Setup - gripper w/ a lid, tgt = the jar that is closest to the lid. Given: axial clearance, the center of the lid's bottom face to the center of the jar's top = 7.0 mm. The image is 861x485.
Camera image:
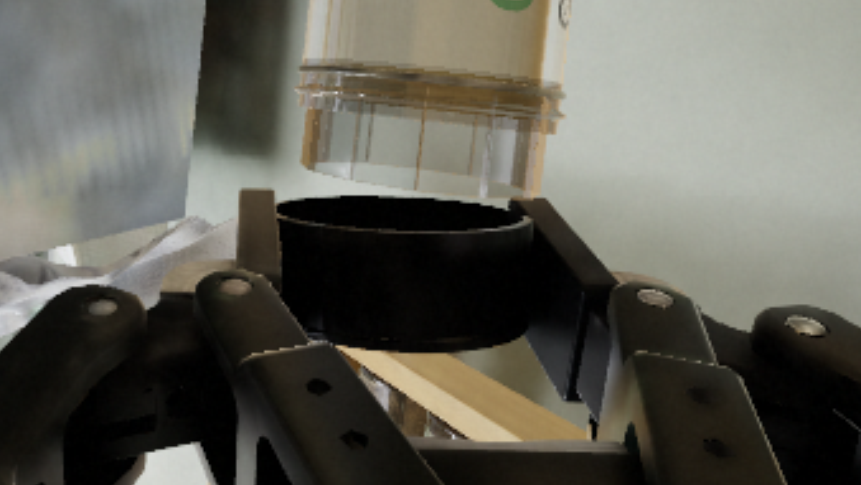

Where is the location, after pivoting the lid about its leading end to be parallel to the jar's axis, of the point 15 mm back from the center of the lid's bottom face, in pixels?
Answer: (386, 288)

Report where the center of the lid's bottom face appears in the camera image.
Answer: (394, 211)

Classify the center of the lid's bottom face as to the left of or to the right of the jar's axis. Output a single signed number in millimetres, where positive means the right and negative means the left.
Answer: -3

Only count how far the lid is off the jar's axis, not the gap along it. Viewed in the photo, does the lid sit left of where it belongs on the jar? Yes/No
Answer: Yes

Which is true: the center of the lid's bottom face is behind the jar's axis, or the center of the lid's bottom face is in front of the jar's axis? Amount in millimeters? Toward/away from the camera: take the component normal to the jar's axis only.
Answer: Unclear from this view: somewhere between 5 mm in front and 16 mm behind. I'd look again from closer, or from another side.

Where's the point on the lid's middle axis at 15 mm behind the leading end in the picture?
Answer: (393, 289)

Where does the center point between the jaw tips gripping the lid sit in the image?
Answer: (384, 232)

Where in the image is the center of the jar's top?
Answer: (416, 178)

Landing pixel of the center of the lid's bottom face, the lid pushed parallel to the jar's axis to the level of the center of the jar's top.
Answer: (399, 175)

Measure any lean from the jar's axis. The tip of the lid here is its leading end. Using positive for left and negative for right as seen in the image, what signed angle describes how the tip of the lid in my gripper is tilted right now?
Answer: 5°
